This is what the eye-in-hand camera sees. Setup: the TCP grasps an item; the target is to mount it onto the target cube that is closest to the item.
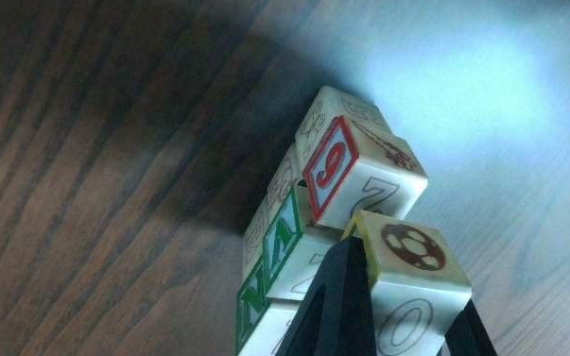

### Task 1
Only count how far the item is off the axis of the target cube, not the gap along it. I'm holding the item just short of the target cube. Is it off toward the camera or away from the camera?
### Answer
It's off away from the camera.
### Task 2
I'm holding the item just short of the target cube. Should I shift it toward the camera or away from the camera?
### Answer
I should shift it toward the camera.
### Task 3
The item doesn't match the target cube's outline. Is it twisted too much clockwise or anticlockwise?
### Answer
anticlockwise
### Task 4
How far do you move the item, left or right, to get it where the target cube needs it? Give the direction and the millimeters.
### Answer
4.6 mm right
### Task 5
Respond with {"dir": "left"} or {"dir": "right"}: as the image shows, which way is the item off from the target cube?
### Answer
{"dir": "left"}
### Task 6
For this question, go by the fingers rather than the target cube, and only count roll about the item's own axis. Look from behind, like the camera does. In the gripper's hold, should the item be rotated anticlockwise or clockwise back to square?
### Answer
It should be rotated clockwise by 4 degrees.
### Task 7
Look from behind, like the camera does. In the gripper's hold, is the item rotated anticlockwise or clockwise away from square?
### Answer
It's rotated anticlockwise by 4 degrees.
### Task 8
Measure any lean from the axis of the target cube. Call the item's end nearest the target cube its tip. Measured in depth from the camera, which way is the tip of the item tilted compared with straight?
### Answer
Away from the camera
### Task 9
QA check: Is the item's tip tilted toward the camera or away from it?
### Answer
The tip is tilted 7° away from the camera.
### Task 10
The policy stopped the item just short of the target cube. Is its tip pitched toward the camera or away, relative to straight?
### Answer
Its tip is pitched away from the camera.
